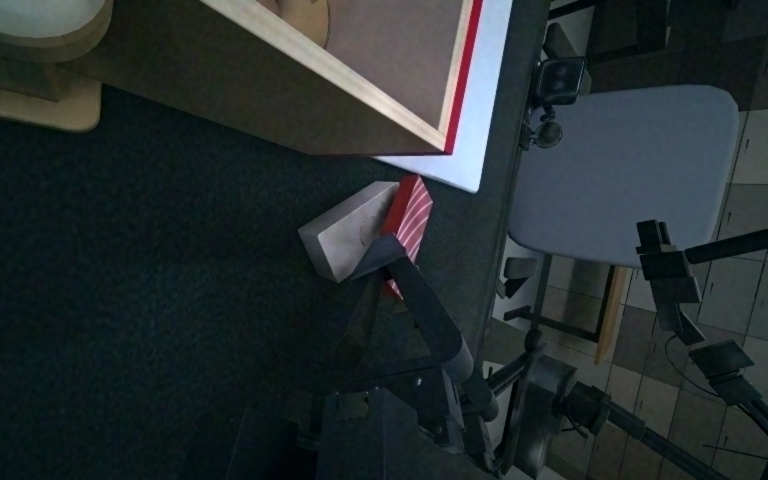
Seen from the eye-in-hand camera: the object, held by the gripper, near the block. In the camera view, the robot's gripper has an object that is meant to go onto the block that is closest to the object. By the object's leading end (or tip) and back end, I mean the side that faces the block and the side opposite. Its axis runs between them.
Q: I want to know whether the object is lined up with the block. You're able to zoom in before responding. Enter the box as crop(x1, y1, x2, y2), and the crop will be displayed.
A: crop(270, 120, 470, 320)
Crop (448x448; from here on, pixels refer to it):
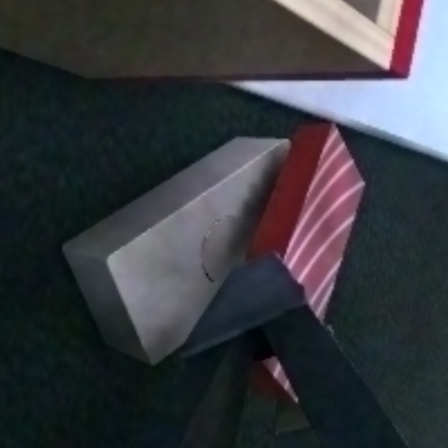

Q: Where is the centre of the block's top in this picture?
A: x=227, y=248

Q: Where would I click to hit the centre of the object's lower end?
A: x=281, y=252

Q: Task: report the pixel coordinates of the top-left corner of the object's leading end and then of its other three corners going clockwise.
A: x=299, y=124, x=331, y=185, x=260, y=399, x=210, y=344

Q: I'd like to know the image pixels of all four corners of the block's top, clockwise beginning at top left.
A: x=103, y=253, x=290, y=137, x=316, y=244, x=155, y=373

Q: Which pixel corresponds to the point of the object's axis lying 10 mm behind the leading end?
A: x=314, y=249

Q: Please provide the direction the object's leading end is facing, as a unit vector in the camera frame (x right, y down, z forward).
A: [-0.84, 0.05, 0.54]

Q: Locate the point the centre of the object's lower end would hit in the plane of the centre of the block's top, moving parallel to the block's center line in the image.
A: x=235, y=243

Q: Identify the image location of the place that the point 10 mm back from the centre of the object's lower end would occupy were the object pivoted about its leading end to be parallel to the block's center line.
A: x=309, y=257

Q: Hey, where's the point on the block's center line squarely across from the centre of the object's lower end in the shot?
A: x=272, y=257

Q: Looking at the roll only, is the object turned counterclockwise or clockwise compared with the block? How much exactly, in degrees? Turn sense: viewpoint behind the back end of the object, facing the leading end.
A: counterclockwise, 20 degrees

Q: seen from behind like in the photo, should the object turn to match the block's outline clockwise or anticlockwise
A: clockwise

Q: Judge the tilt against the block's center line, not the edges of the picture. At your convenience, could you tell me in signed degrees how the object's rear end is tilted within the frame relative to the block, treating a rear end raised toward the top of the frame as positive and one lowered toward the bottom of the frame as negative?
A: +13°

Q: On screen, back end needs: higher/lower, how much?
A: Lower, 13°

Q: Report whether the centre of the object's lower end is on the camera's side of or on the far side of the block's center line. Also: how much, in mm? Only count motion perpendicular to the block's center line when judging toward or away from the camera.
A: far side, 3 mm

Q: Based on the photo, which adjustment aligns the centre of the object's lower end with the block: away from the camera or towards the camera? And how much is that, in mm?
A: towards, 3 mm

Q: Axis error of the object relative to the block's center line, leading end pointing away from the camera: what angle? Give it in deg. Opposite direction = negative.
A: -10
